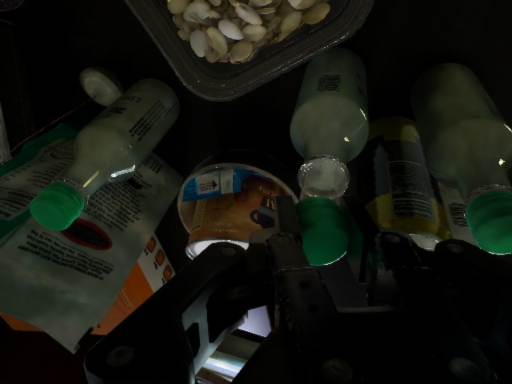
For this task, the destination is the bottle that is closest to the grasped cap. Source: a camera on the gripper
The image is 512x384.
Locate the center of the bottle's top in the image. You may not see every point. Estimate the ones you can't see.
(321, 198)
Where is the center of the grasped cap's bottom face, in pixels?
(314, 218)
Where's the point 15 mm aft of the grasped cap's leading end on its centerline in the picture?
(319, 240)
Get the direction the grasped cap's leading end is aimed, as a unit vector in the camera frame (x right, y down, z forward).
[-0.03, -0.56, 0.83]
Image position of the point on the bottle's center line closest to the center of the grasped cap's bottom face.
(318, 217)
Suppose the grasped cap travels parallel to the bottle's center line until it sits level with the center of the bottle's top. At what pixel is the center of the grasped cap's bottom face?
(316, 199)
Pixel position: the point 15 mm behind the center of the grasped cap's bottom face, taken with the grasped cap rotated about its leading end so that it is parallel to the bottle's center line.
(311, 241)
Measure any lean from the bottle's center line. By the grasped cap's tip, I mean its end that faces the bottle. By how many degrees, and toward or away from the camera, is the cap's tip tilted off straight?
4 degrees, away from the camera.
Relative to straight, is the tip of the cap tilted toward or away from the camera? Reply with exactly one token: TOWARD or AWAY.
AWAY
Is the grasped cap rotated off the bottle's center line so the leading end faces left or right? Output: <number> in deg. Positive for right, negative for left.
-13
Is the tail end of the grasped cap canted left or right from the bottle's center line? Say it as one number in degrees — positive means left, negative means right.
-13
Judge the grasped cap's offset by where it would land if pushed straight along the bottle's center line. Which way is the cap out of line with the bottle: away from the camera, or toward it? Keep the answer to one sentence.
It is out of line away from the camera.
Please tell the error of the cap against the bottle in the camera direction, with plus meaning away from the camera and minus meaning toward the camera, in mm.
+0.9 mm
